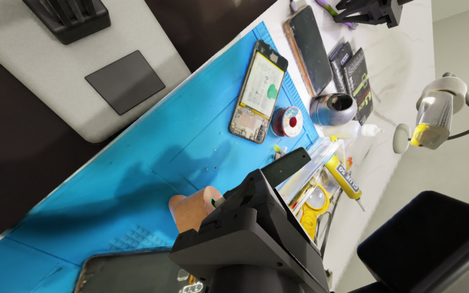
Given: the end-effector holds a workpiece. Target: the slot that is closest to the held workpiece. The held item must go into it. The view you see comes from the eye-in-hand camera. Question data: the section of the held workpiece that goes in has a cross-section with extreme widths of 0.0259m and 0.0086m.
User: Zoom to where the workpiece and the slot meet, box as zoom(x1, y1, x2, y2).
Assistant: zoom(190, 140, 320, 270)
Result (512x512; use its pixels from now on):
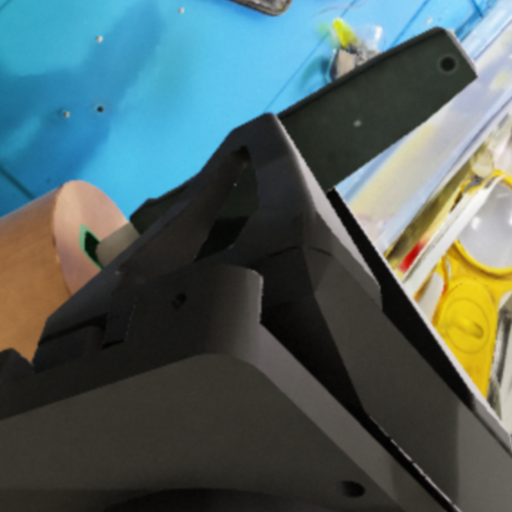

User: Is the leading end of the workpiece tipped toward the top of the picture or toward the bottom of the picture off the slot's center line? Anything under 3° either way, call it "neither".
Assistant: Down

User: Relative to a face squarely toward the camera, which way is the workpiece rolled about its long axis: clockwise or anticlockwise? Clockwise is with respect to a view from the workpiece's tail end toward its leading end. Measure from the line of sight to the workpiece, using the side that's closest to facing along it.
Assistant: Anticlockwise

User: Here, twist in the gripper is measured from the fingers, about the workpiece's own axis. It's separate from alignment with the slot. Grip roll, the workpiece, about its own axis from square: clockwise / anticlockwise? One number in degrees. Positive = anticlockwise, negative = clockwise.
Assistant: -16

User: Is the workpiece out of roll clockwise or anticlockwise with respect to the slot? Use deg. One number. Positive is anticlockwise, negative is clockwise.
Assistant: -22

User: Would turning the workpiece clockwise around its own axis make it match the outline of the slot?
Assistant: No

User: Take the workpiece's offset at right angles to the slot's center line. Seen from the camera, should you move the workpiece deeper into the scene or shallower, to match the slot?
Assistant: Deeper

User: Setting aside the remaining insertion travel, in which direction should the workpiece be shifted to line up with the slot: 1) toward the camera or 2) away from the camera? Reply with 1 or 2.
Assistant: 2

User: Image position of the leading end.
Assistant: [110, 276]

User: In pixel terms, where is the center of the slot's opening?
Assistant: [109, 264]

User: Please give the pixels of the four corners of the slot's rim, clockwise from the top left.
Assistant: [85, 227], [133, 277], [133, 301], [83, 250]

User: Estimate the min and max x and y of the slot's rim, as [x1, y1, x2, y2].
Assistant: [83, 227, 133, 301]

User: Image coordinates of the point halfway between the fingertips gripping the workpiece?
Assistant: [281, 155]

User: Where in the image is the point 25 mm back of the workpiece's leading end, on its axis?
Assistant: [177, 233]

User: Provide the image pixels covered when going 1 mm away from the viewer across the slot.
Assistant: 1.4

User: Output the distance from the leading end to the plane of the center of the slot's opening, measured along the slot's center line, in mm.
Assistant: 4

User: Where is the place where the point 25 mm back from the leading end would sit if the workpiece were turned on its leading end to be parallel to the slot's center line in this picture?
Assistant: [181, 241]

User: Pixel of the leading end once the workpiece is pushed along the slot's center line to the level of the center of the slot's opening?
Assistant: [100, 281]
